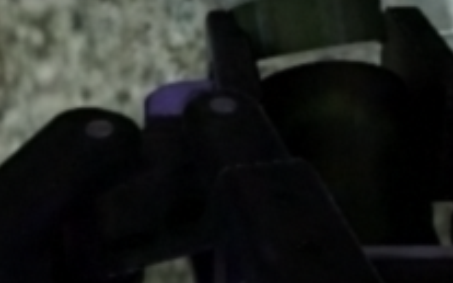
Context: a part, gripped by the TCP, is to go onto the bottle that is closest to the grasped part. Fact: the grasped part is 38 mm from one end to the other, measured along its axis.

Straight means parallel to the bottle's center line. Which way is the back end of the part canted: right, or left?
It's canted left.

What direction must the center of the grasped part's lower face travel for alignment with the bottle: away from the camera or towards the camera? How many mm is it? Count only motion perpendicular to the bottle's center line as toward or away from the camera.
Hard to tell from this view: somewhere between 23.0 mm towards and 7.0 mm away. A closer look or another angle would help.

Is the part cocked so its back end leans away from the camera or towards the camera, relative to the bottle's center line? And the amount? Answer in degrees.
Towards, 27°

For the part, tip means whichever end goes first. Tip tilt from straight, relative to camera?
27° away from the camera.

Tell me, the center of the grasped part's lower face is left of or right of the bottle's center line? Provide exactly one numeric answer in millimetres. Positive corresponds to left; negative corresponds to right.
0.2

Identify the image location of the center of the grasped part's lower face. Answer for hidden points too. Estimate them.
(323, 102)

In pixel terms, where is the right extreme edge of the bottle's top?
(389, 41)

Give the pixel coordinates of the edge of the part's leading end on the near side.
(317, 61)

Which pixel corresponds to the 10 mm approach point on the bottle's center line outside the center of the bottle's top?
(325, 107)

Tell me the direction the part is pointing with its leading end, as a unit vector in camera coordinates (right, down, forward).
[-0.02, -0.79, 0.61]

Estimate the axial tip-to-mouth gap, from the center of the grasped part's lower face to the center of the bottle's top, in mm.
9.1 mm

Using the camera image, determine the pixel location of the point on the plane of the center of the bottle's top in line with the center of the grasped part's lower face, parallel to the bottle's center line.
(314, 53)
